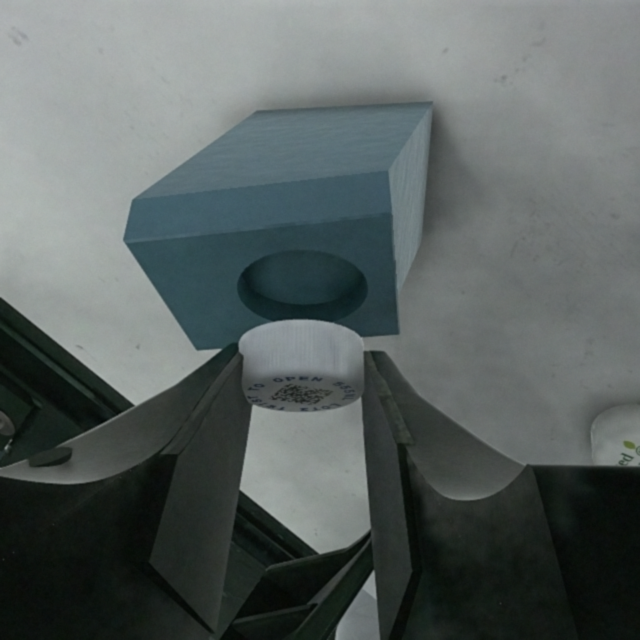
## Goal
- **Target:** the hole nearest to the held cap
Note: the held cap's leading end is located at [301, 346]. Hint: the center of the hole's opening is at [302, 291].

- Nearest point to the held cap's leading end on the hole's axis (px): [301, 353]
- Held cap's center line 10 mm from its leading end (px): [301, 385]
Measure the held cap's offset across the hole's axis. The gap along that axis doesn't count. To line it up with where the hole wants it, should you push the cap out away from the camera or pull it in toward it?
Push out
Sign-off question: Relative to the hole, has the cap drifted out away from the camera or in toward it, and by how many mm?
In toward the camera, 3.8 mm
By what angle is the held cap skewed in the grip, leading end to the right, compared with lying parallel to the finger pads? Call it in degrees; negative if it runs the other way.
-1
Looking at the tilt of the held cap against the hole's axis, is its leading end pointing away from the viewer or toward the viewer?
Toward
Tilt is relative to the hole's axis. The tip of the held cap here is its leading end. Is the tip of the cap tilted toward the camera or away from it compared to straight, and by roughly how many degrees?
Toward the camera, 7°
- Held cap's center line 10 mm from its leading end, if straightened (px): [300, 383]
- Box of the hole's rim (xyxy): [236, 250, 367, 325]
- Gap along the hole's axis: 19.0 mm
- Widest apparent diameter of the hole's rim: 131 px
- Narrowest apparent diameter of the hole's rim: 76 px
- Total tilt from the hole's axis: 7 degrees
